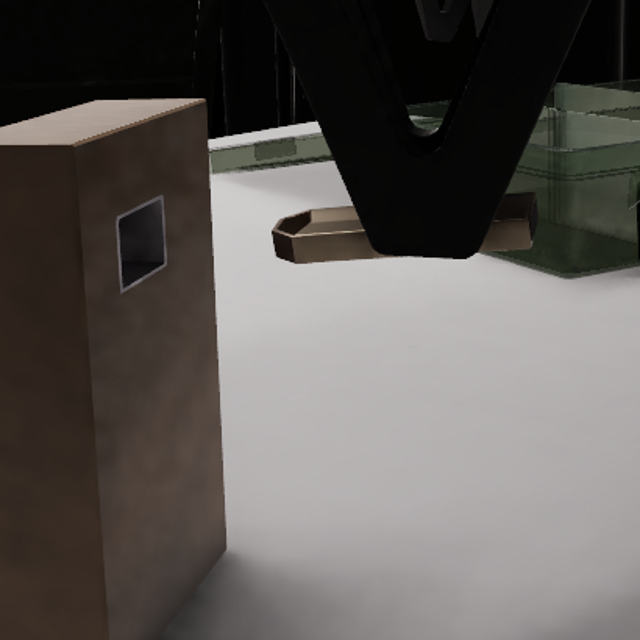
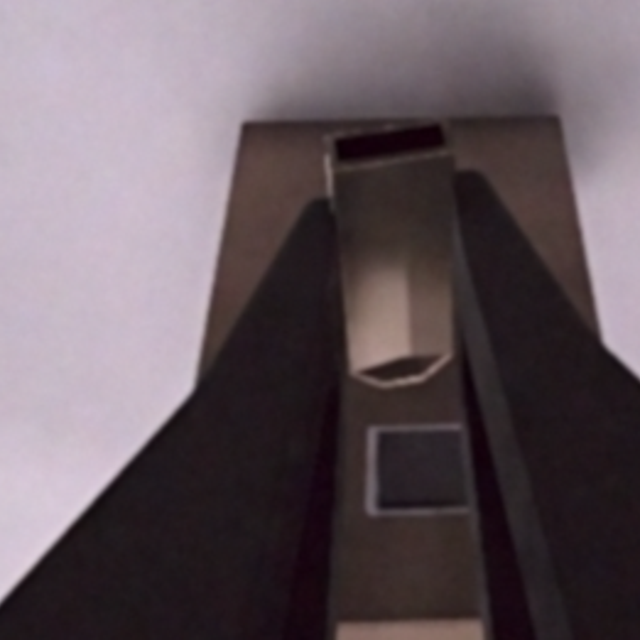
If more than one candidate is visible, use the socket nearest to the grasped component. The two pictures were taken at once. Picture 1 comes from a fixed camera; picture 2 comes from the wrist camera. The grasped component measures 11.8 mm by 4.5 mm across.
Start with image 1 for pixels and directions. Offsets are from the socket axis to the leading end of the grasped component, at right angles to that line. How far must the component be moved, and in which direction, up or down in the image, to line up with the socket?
1.1 mm down
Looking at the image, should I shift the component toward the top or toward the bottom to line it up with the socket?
Shift it toward the bottom of the image.
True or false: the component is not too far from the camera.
False
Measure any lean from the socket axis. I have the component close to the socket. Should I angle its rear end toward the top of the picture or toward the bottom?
Bottom
